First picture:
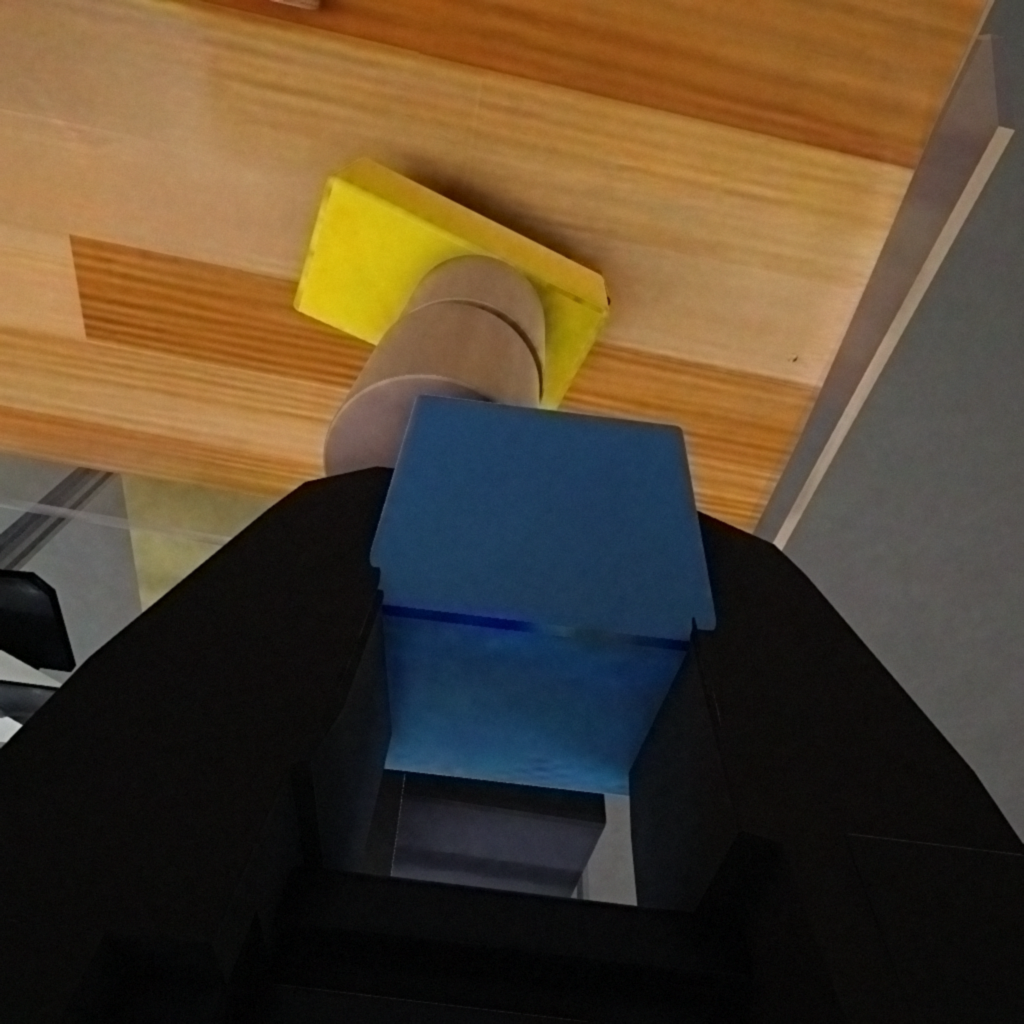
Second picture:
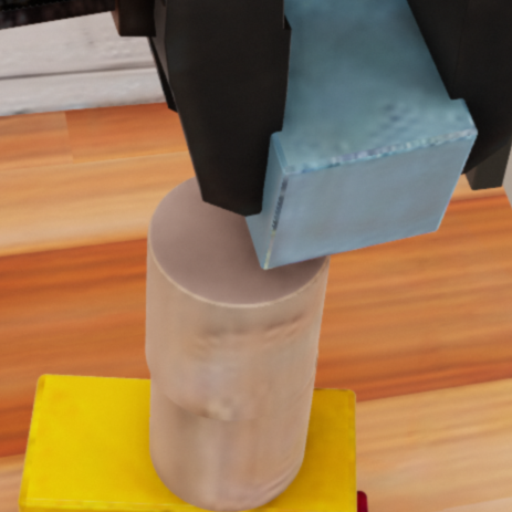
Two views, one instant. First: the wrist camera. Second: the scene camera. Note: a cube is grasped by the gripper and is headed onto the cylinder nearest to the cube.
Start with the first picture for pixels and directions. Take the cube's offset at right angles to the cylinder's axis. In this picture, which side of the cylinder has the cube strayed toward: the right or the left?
It has strayed toward the right.
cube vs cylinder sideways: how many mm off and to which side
14 mm, right
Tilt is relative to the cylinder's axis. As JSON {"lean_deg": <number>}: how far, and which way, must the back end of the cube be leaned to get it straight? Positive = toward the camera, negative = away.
{"lean_deg": 11.4}
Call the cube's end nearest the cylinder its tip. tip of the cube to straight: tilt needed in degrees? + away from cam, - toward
+11.4°
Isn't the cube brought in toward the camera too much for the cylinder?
Yes
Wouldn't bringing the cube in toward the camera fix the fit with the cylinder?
No
